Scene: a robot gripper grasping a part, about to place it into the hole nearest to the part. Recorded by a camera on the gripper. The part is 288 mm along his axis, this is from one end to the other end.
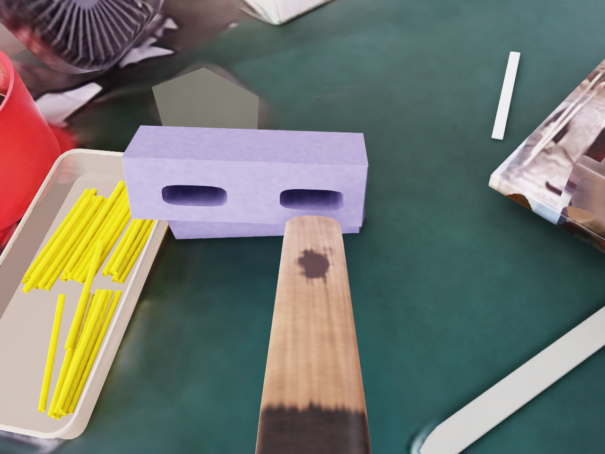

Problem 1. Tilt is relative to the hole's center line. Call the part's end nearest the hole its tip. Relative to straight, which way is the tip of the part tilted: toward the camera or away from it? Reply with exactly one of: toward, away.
away

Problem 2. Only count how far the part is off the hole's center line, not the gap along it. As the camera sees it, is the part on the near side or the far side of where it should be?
the far side
